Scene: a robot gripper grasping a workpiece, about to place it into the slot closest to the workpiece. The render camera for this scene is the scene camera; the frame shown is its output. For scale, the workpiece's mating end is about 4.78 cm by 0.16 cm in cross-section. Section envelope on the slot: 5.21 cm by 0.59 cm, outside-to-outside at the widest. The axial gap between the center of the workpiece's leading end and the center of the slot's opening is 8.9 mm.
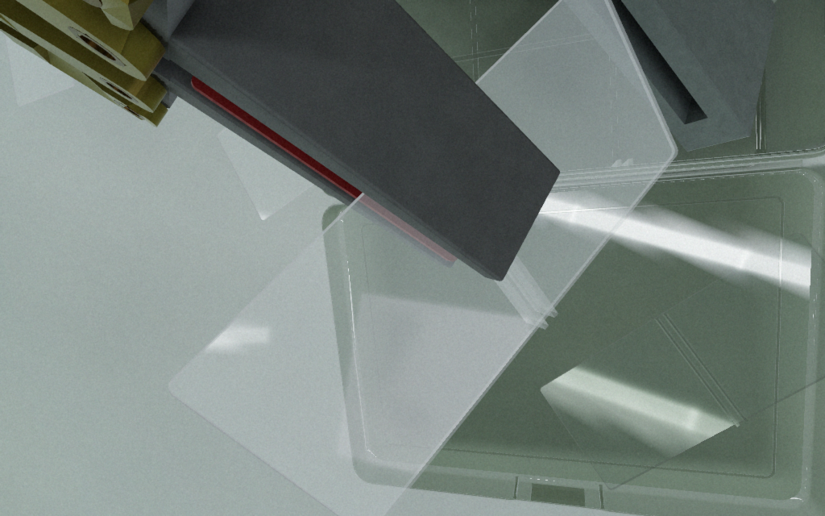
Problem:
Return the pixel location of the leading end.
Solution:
[638, 68]
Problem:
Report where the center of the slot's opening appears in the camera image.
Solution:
[643, 52]
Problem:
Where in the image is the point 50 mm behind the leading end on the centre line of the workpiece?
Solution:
[502, 221]
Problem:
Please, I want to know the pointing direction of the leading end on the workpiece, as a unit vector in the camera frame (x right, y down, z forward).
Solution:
[0.66, -0.71, 0.25]
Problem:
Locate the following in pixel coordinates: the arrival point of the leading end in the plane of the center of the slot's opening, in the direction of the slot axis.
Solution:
[647, 40]
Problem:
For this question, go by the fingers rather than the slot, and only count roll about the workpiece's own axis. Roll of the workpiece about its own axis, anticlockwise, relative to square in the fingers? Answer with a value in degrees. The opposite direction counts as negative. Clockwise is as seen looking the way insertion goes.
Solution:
-1
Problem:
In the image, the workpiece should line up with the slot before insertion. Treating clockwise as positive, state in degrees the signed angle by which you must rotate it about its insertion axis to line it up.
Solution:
-3°
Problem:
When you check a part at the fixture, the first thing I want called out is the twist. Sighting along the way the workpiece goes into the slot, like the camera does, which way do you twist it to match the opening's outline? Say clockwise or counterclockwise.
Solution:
counterclockwise
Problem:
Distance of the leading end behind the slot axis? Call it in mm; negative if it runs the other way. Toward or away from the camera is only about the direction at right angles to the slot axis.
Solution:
-3.6
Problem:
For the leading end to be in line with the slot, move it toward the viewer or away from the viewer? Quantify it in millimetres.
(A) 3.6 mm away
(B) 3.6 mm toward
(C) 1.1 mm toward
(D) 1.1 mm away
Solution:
A
